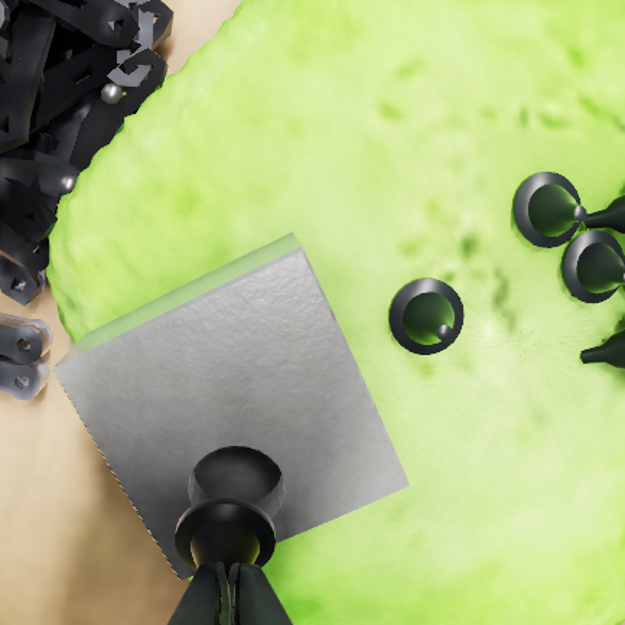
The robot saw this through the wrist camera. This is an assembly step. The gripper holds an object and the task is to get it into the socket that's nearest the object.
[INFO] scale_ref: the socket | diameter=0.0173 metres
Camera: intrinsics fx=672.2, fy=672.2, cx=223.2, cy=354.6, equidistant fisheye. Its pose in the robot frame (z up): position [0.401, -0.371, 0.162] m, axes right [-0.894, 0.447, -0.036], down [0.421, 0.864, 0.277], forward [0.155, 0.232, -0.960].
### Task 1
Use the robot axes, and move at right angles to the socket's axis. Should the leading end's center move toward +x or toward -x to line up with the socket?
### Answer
-x
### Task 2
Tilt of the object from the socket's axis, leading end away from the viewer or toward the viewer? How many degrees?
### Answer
9 degrees toward
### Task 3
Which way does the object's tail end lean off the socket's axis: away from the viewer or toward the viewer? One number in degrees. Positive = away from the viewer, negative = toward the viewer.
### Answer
9
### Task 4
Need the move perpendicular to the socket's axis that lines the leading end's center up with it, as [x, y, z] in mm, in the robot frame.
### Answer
[-1.4, 0.6, 0.0]
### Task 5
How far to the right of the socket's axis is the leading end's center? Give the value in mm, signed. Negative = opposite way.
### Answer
-1.5
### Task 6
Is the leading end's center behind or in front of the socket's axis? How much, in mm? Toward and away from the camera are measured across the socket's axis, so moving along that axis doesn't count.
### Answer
0.1 mm behind
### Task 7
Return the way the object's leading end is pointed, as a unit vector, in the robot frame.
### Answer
[-0.06, -0.15, -0.99]
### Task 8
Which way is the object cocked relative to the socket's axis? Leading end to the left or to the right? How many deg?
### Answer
1 degree left
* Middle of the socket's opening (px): (236, 490)
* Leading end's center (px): (225, 532)
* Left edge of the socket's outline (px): (188, 487)
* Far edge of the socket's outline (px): (234, 531)
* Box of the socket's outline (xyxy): [188, 445, 285, 531]
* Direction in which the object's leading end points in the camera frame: [0.03, -0.43, 0.90]
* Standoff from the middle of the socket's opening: 14.5 mm
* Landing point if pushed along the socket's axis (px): (228, 490)
